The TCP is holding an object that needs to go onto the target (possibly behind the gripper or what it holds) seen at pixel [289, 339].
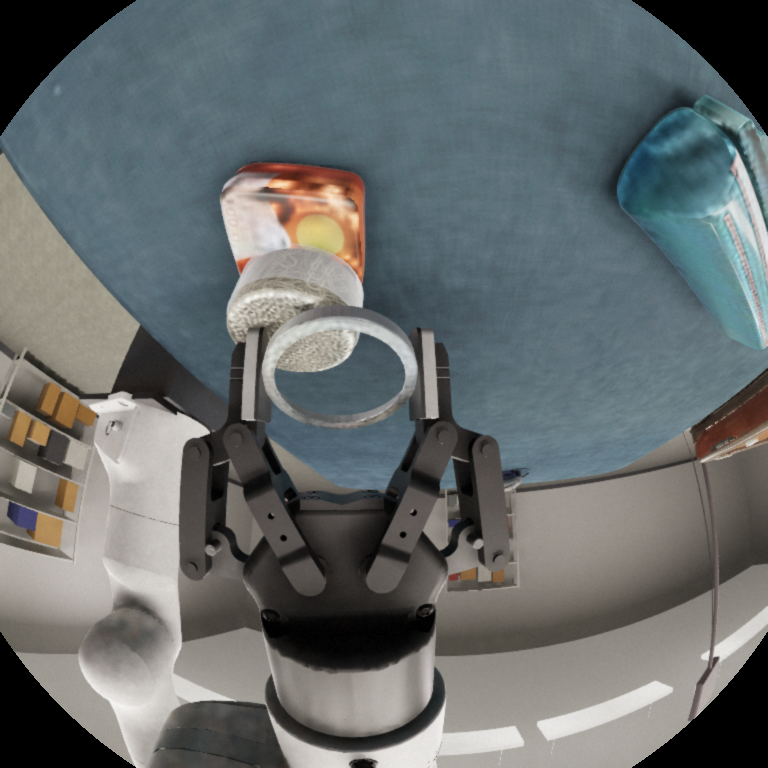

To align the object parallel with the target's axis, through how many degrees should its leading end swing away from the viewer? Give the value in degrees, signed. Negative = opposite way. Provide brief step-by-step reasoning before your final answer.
Leading end at [339, 369]
10 mm back along its center line: [339, 387]
If it were straight, that would be at [337, 391]
The difference has a component of 3.3 px toward the viewer
At about 1.2 px/mm, that's 3.3 / 1.2 = 2.8 mm
Its back end leans asin(2.8 / 10) = 16° that way, so its leading end points away from the viewer
=> -16

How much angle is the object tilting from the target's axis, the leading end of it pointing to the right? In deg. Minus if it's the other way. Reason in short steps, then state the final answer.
Leading end at [339, 369]
10 mm back along its center line: [339, 387]
If it were straight, that would be at [337, 391]
The difference has a component of 1.2 px to the right
At about 2.53 px/mm, that's 1.2 / 2.53 = 0.5 mm
Its back end leans asin(0.5 / 10) = 3° that way, so its leading end points to the left
=> -3

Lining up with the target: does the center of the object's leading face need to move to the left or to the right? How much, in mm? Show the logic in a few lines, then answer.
Leading end at [339, 369], target at [289, 339]
Gap along the axis ≈ 9.5 mm
Pushed straight on, it lands at [342, 350]
Its miss has a component of 54.4 px to the right
Scale that way ≈ 2.36 px/mm
Offset = 54.4 / 2.36 = 23.1 mm
=> 23.1 mm left

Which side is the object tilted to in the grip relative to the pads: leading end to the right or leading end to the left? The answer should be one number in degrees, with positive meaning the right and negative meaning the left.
0
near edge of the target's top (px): [292, 293]
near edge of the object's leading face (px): [355, 306]
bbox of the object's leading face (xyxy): [265, 305, 415, 416]
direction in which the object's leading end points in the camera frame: [-0.10, -0.72, 0.69]
